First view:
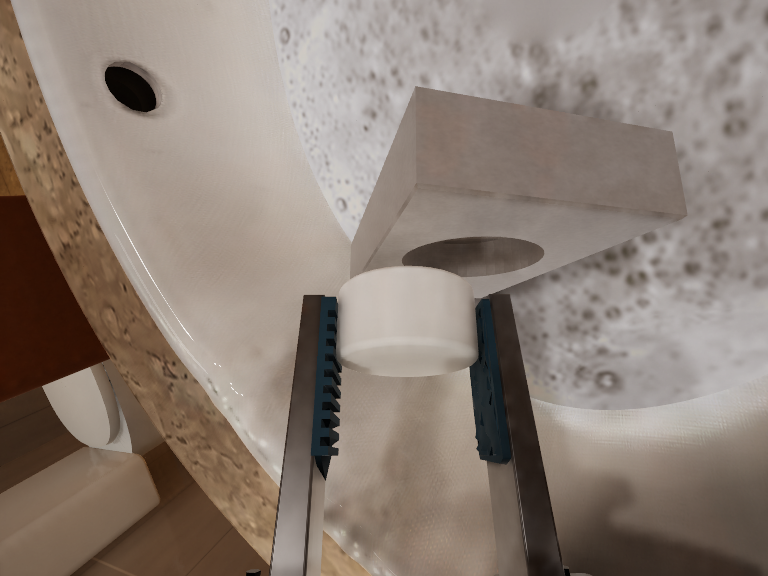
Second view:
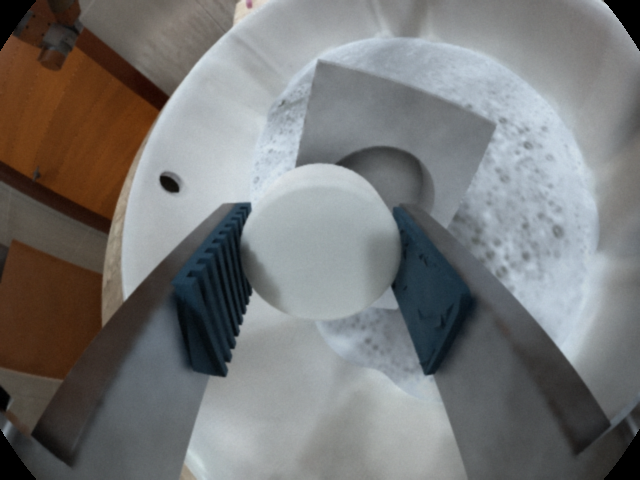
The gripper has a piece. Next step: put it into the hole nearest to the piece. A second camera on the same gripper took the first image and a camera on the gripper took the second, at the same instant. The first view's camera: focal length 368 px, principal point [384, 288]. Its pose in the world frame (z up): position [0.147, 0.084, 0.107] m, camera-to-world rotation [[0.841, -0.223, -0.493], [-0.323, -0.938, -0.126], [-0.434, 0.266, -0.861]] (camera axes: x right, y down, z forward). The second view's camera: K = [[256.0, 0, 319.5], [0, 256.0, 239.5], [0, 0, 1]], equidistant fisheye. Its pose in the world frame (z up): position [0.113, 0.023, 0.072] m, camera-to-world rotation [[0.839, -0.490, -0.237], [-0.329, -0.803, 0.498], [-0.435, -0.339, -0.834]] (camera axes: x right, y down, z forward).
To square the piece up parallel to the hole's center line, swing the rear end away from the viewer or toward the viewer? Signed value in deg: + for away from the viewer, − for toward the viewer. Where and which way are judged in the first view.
+13
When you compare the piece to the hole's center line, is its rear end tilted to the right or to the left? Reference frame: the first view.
Right
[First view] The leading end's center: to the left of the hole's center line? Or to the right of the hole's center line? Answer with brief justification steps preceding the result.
Leading end at [405, 296], hole at [470, 260]
Gap along the axis ≈ 10.7 mm
Pushed straight in, it lands at [405, 262]
Its miss has a component of 64.8 px to the left
Scale that way ≈ 3.26 px/mm
Offset = 64.8 / 3.26 = 19.9 mm
So: Left
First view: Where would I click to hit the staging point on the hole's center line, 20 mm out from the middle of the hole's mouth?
[473, 325]
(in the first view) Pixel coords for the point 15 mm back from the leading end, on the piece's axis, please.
[406, 343]
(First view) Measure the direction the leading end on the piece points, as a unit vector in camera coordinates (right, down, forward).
[0.01, -0.90, 0.43]
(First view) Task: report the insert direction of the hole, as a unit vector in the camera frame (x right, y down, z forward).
[0.01, -0.98, 0.22]
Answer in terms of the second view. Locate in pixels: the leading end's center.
[320, 228]
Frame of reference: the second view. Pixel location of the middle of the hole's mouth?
[378, 203]
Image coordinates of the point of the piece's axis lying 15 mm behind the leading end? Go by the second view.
[320, 251]
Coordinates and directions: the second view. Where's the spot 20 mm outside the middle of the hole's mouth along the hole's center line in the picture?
[390, 239]
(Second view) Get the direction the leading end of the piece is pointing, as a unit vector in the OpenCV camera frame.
[0.00, -0.43, 0.90]
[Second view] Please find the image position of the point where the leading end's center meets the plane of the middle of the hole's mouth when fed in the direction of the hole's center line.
[321, 210]
